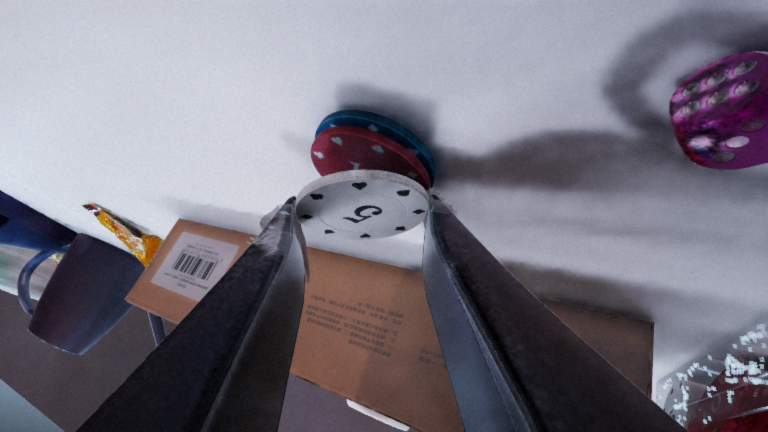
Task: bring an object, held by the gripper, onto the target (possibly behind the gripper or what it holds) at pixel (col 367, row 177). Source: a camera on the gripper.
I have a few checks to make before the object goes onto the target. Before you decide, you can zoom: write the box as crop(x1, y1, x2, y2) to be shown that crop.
crop(270, 60, 540, 330)
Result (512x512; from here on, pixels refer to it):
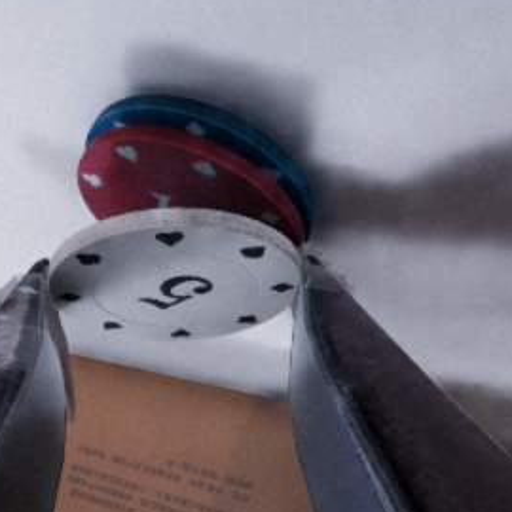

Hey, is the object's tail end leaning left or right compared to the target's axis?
right

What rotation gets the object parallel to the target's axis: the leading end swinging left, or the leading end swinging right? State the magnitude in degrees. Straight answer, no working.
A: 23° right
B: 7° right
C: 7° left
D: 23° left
A

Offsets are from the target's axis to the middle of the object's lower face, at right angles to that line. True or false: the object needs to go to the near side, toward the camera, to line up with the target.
False

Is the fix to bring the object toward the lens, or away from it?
Away from the lens, 1.2 mm.

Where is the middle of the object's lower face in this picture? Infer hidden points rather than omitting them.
(176, 275)

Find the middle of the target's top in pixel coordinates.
(185, 223)

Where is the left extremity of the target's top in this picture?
(74, 171)

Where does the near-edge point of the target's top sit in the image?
(214, 159)

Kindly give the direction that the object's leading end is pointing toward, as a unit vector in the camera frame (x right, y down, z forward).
[-0.05, -0.90, 0.44]

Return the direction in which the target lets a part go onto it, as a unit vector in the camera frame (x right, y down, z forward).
[0.35, -0.83, 0.43]

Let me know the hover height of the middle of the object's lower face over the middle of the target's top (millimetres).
9.8 mm

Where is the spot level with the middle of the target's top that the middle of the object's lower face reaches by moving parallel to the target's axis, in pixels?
(199, 226)
